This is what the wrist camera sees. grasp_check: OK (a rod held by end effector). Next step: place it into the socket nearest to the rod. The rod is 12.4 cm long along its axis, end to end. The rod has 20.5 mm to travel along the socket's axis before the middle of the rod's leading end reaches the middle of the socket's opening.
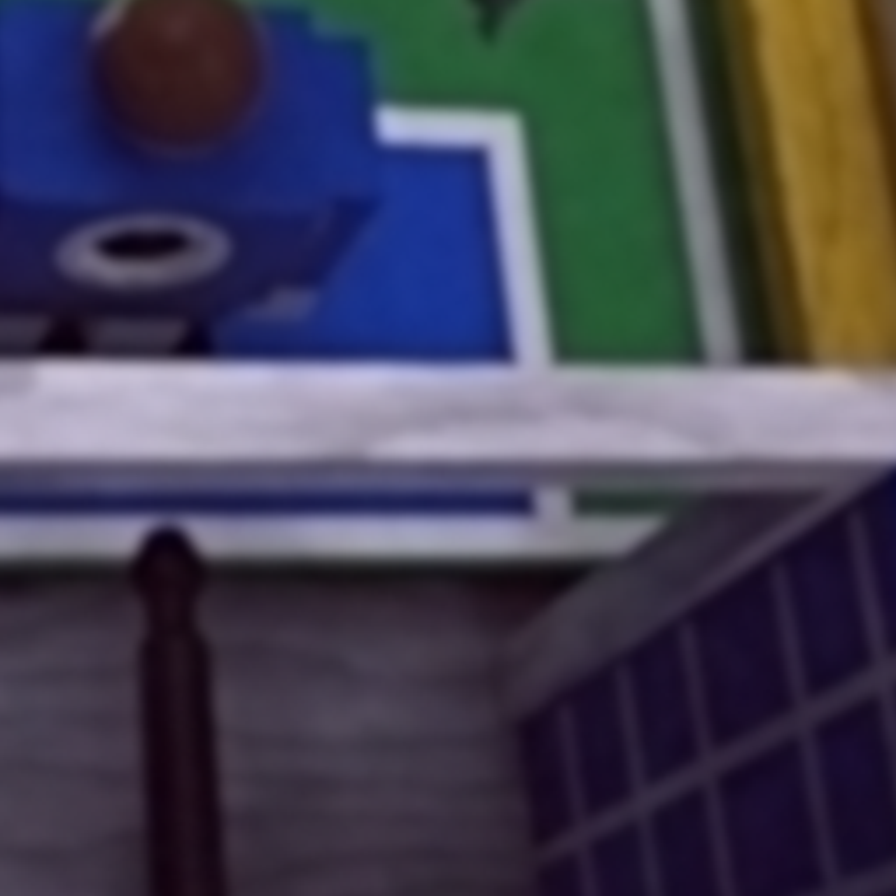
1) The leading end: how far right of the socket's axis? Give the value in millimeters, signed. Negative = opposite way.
0
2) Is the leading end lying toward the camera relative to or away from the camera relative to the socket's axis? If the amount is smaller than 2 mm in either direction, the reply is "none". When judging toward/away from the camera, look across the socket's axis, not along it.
none
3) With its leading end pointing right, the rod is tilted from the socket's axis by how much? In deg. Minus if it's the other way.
1
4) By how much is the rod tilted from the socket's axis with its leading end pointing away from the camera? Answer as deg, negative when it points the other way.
1
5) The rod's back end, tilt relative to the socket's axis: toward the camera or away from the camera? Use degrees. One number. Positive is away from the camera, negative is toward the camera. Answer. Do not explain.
-1
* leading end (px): [164, 527]
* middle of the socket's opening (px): [142, 252]
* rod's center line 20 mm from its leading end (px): [184, 824]
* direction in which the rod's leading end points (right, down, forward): [-0.07, -0.93, 0.35]
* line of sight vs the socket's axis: 67°
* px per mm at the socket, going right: 14.3
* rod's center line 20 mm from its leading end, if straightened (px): [188, 825]
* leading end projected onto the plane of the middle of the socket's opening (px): [142, 244]
